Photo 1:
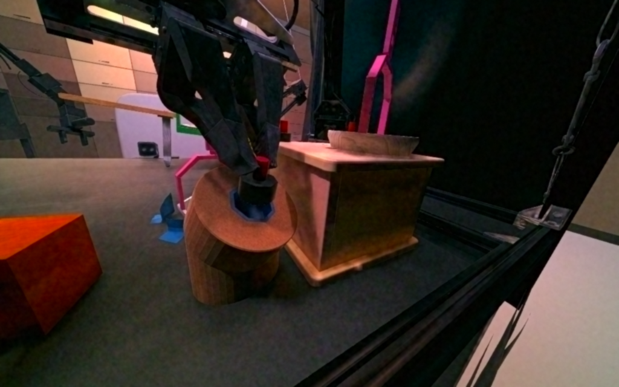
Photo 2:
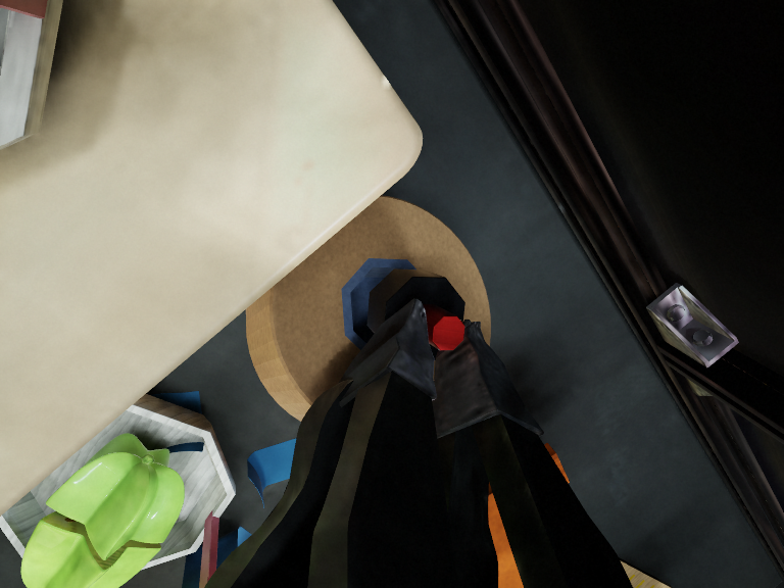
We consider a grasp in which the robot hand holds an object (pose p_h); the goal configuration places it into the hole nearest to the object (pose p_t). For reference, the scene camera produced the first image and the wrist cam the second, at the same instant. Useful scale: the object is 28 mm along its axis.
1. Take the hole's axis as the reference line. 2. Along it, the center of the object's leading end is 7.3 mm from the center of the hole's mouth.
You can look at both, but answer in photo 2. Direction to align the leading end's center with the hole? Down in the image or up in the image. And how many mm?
Up, 0.7 mm
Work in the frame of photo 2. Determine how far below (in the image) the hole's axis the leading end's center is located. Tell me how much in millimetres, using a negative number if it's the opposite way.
0.7
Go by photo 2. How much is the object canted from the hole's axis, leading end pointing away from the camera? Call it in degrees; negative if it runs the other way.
13
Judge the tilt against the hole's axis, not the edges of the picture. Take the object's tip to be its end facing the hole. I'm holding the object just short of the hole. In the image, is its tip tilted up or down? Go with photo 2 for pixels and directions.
Up
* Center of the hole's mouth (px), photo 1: (253, 202)
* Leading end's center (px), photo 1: (256, 196)
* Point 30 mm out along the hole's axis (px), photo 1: (271, 175)
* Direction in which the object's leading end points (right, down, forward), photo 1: [-0.25, 0.87, 0.43]
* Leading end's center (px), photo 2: (405, 308)
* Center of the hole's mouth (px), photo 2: (393, 311)
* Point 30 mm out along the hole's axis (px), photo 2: (445, 291)
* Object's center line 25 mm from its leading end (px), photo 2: (443, 330)
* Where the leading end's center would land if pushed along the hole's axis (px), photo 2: (394, 312)
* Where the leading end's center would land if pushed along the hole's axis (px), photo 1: (252, 202)
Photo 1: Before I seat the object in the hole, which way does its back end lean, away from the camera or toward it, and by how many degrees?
Away from the camera, by 12 degrees.
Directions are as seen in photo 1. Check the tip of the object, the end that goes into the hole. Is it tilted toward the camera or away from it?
Toward the camera
